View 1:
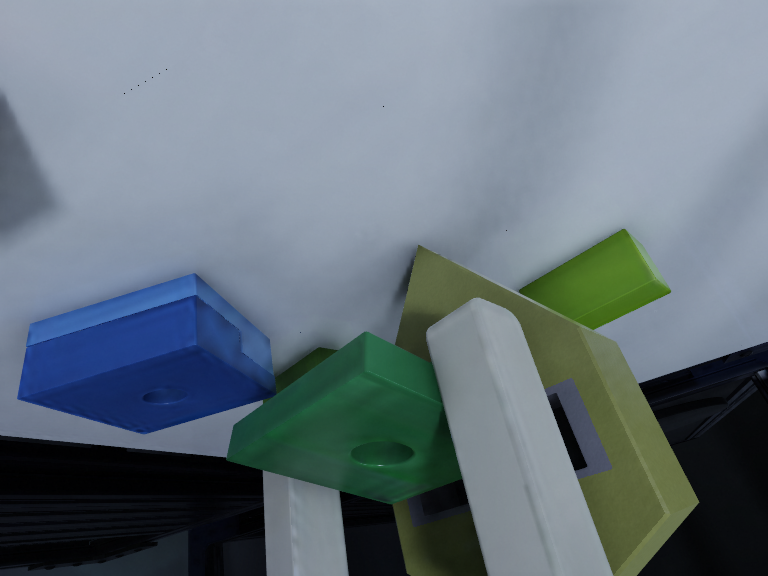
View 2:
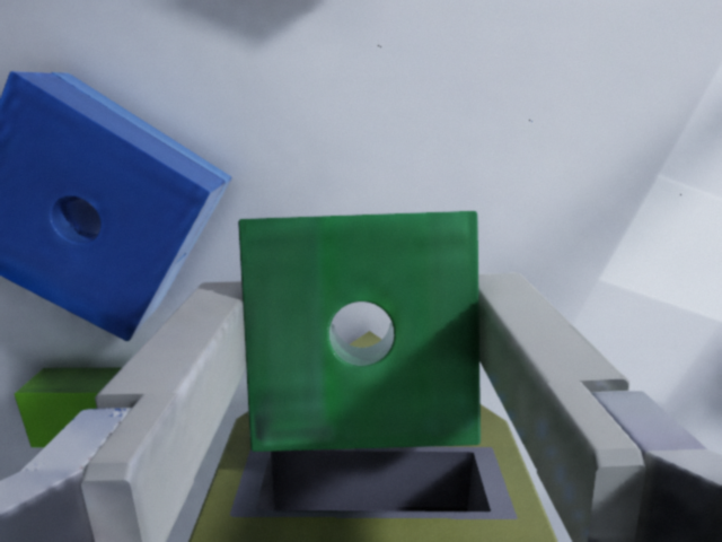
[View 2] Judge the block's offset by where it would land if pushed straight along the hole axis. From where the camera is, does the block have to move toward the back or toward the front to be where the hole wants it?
front

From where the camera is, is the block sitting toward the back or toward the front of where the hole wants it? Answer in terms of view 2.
back

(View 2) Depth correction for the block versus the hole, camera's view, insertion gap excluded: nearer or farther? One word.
nearer

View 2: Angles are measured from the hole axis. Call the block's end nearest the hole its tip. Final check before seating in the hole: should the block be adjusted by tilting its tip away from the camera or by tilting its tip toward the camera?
It should be adjusted by tilting its tip 16° away from the camera.

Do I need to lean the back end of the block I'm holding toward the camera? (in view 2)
Yes.

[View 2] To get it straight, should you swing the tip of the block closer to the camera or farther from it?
farther

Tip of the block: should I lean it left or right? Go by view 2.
Left.

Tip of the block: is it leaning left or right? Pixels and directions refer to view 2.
Right.

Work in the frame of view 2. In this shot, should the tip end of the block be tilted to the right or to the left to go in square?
It should be tilted to the left.

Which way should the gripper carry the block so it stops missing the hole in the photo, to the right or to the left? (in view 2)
It should carry it to the right.
